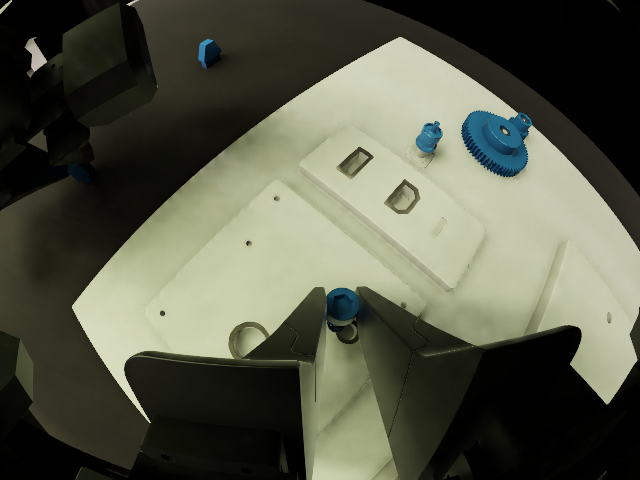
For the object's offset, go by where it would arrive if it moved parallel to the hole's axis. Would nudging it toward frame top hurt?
Yes
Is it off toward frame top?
Yes
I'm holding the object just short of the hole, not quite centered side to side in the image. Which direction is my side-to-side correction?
Rightward.
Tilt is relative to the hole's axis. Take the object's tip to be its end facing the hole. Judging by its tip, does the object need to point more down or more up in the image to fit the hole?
up
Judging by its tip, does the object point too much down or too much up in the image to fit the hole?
down
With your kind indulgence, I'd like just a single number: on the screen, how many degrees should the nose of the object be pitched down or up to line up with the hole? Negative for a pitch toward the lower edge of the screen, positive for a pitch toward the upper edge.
+12°
